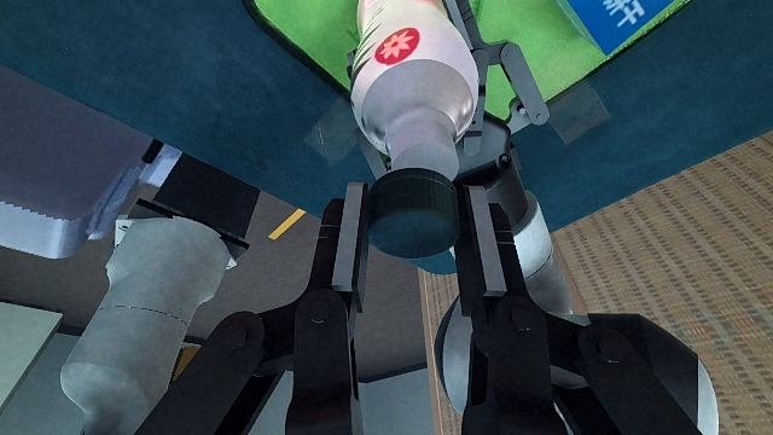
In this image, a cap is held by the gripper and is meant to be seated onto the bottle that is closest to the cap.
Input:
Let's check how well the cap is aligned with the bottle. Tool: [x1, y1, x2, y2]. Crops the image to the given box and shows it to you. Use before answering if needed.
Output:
[310, 110, 470, 270]
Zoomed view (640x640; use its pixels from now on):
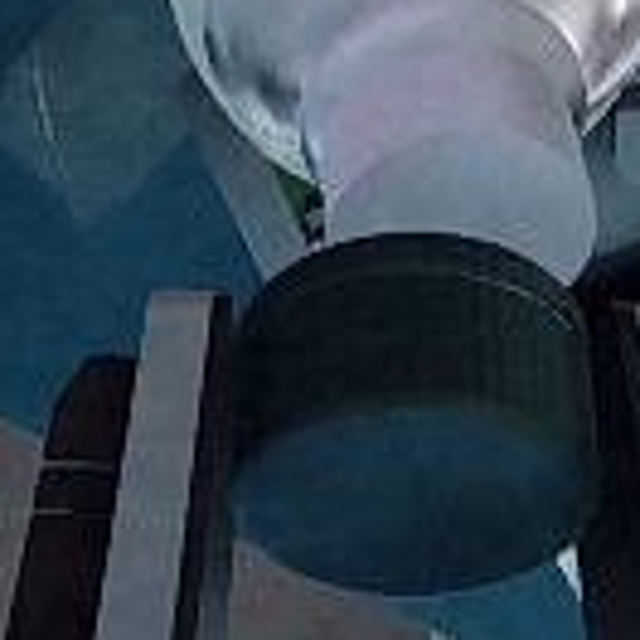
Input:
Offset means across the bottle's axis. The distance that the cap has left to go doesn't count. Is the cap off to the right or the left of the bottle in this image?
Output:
The left
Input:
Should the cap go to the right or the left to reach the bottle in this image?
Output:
The right
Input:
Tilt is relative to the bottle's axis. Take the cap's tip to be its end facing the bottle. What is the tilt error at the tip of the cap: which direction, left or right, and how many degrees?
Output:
Right, 4°
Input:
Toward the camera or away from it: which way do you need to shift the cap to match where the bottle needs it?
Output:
Away
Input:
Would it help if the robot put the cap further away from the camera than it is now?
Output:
Yes
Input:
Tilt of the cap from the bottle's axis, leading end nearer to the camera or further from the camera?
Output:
Nearer
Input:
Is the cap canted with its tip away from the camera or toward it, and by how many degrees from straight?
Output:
Tip toward the camera, 3°
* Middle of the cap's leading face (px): (409, 352)
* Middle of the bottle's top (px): (460, 243)
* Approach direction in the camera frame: [-0.02, -0.77, 0.63]
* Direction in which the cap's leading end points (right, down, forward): [0.03, -0.81, 0.58]
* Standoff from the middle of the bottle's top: 15.4 mm
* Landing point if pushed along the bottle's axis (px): (397, 238)
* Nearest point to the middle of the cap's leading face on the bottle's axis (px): (477, 356)
